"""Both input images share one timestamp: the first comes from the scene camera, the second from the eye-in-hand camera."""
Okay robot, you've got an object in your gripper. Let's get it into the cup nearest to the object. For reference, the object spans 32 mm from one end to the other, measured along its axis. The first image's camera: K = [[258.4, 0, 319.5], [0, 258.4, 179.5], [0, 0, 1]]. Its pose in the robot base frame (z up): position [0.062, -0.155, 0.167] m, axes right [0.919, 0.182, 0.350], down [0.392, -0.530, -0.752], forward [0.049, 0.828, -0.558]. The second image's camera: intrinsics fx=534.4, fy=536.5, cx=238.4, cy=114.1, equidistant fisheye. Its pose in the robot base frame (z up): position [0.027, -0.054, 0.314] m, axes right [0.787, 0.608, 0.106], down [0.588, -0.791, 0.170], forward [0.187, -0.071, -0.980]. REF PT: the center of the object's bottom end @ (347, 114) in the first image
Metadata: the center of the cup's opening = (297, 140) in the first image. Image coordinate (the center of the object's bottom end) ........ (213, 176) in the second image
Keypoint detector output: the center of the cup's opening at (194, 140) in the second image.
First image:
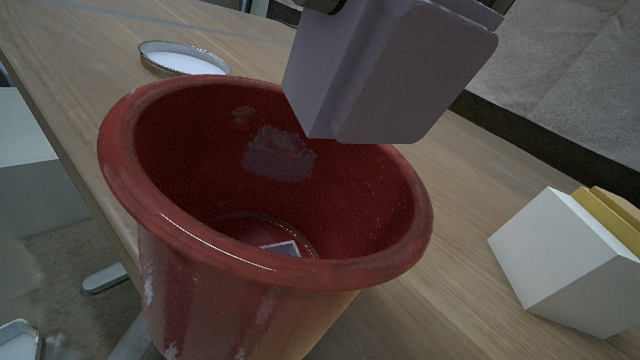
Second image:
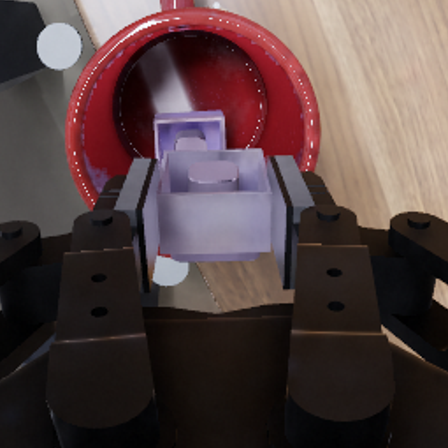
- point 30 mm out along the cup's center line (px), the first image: (335, 36)
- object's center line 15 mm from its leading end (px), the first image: (376, 60)
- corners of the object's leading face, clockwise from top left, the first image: (280, 86), (374, 99), (408, 140), (307, 138)
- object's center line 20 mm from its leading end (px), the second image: (214, 205)
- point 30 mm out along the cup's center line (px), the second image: (196, 162)
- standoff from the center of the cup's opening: 14.7 mm
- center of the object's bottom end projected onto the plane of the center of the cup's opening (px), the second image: (211, 164)
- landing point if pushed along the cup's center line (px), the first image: (326, 159)

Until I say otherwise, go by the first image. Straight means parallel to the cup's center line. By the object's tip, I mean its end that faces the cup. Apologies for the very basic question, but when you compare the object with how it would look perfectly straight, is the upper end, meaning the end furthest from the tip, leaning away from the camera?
No

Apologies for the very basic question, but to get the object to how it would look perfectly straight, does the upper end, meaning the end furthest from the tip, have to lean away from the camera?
Yes

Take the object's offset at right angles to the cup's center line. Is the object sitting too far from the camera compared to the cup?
No

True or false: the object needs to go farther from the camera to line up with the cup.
True

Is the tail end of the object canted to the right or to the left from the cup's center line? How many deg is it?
3° right

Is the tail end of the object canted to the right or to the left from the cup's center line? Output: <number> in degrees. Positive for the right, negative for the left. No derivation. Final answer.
3

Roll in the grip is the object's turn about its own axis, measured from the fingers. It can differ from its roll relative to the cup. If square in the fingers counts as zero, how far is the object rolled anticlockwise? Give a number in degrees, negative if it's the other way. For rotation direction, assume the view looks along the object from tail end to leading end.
0
